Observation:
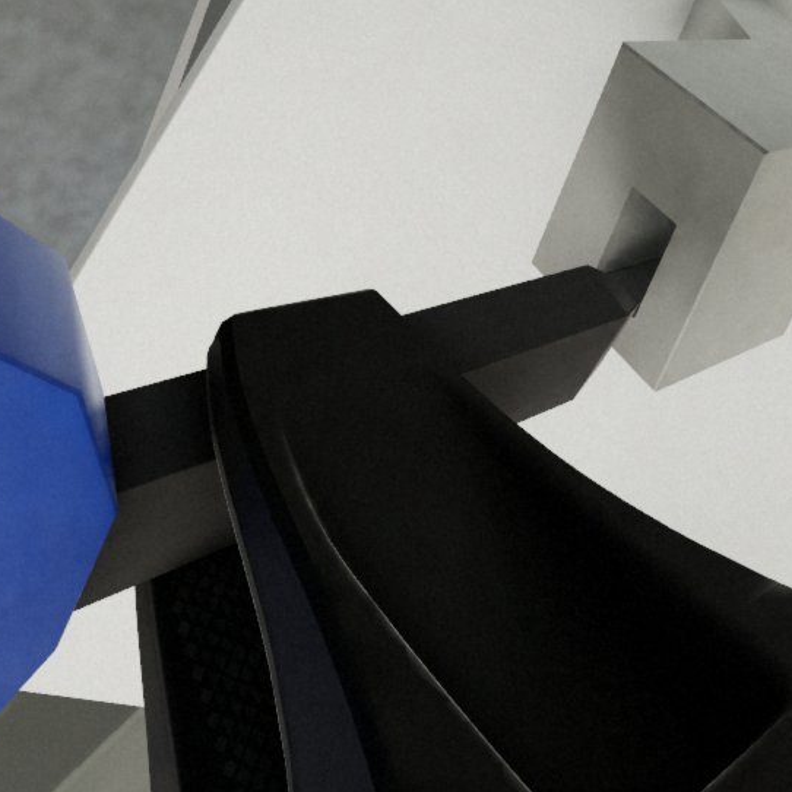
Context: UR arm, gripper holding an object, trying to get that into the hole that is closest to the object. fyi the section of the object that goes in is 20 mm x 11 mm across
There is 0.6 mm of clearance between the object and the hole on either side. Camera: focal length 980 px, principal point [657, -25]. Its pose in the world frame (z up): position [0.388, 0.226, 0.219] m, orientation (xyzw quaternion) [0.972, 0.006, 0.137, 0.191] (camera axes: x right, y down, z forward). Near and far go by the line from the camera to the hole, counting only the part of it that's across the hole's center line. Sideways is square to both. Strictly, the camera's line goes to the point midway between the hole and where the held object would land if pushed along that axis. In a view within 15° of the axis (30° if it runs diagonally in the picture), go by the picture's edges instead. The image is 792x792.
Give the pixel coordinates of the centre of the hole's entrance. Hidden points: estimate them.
[633, 252]
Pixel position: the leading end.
[612, 320]
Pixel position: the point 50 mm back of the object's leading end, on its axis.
[356, 410]
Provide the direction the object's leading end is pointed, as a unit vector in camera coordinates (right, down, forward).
[0.63, 0.04, 0.78]
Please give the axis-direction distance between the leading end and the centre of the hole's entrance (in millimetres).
14.0 mm
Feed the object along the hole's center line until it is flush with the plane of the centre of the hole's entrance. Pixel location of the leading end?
[664, 302]
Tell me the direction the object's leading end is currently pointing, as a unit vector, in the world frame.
[0.81, -0.29, -0.51]
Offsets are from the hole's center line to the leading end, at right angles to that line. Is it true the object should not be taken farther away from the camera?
No
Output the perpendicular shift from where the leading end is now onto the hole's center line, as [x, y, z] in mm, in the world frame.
[-3.9, 4.8, -9.1]
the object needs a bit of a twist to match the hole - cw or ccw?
ccw
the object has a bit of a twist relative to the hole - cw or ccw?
cw
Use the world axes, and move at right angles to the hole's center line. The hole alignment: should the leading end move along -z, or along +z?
-z
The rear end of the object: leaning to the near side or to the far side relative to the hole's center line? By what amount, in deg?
Near side, 1°
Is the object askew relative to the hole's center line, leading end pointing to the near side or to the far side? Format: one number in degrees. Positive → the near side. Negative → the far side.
-1
